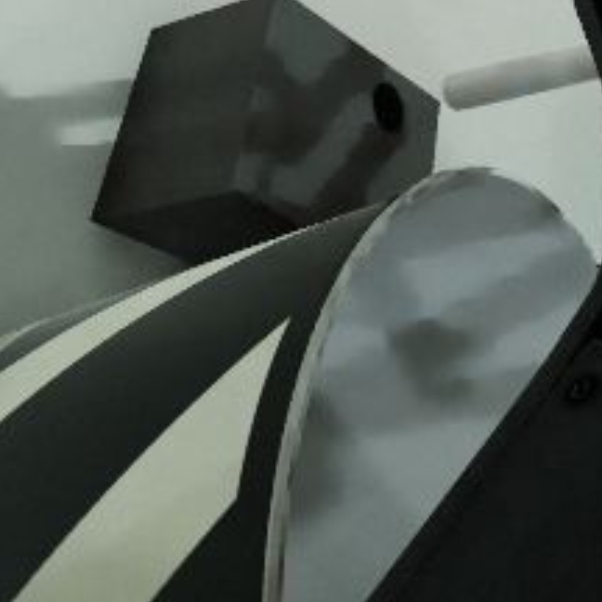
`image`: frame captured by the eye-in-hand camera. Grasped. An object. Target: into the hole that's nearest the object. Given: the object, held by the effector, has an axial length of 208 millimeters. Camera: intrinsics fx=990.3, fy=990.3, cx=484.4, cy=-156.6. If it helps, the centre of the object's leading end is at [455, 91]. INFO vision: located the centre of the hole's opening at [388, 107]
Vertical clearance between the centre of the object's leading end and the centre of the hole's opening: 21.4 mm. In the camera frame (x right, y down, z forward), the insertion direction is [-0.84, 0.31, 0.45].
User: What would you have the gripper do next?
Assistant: Swing the object's back end 15° away from the viewer, pivoting on its leading end. Shift the object 5.4 mm away from the viewer. Then slide it straight in.
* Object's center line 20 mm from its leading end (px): [524, 76]
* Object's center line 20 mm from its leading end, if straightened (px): [539, 72]
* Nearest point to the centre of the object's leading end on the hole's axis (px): [468, 88]
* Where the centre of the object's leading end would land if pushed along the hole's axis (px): [373, 111]
